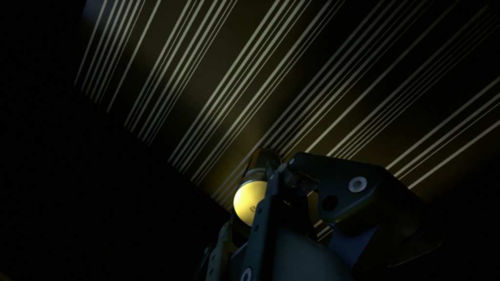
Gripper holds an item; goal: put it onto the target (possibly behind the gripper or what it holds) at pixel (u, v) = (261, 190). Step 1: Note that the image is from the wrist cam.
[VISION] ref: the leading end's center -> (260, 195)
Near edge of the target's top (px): (265, 169)
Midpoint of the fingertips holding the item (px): (260, 182)
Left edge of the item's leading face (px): (235, 191)
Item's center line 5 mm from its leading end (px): (260, 198)
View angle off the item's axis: 32 deg
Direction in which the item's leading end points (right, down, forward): [0.09, -0.22, 0.97]
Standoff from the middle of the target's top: 8.6 mm
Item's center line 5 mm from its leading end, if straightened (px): (259, 198)
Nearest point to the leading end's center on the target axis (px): (260, 195)
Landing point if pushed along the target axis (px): (261, 190)
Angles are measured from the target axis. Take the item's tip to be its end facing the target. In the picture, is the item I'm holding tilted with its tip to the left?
Yes
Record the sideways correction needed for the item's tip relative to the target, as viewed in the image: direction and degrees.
Right, 4°
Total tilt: 4 deg
